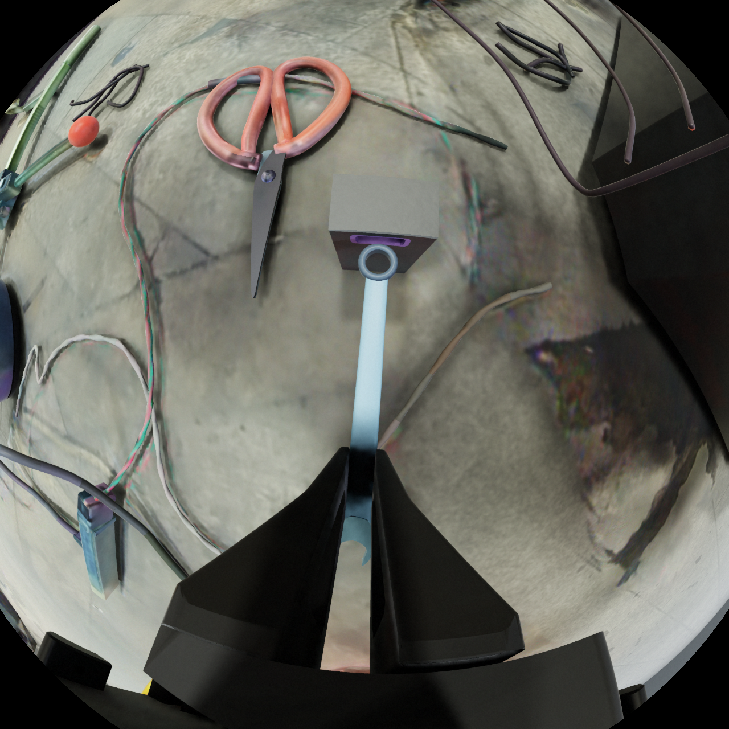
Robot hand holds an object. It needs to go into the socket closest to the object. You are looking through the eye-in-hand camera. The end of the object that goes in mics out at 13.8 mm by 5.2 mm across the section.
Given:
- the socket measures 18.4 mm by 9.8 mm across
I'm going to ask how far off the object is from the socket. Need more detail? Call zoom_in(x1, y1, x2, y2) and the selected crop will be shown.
zoom_in(300, 200, 490, 390)
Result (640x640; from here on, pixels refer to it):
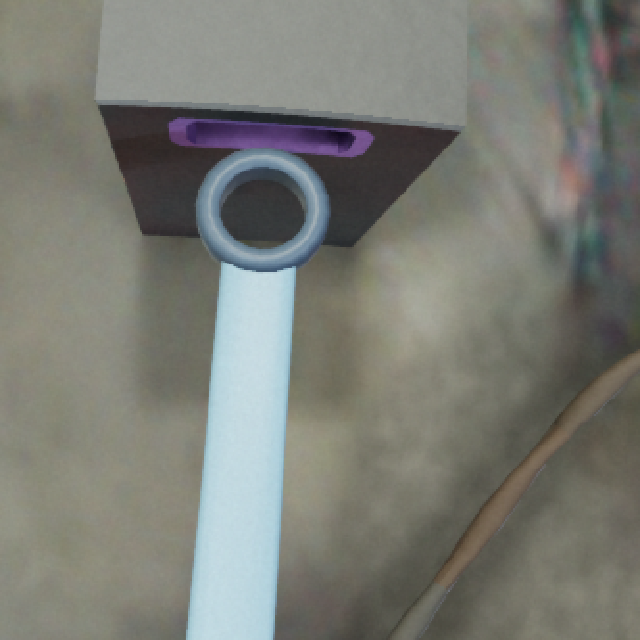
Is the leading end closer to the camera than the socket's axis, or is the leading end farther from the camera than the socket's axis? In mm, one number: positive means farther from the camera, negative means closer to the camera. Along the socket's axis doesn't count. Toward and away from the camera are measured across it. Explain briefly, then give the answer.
Leading end at (267, 152), socket at (269, 137)
Gap along the axis ≈ 3.2 mm
Pushed straight in, it lands at (268, 124)
Its miss has a component of 13.5 px closer to the camera
Scale that way ≈ 2.45 px/mm
Offset = 13.5 / 2.45 = 5.5 mm
So: -5.5
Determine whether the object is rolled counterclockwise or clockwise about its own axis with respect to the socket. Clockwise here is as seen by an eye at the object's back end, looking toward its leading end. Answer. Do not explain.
Counterclockwise
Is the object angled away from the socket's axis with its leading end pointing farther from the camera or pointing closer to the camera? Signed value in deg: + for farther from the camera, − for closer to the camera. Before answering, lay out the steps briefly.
If it were straight, the object would be seen about 75° from end-on
It's seen about 69° from end-on
Its back end leans 75 - 69 = 6° closer to the camera, so its leading end points farther from the camera
So: 6
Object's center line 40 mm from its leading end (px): (238, 529)
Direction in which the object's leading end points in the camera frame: [0.08, -1.00, -0.04]
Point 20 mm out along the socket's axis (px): (260, 312)
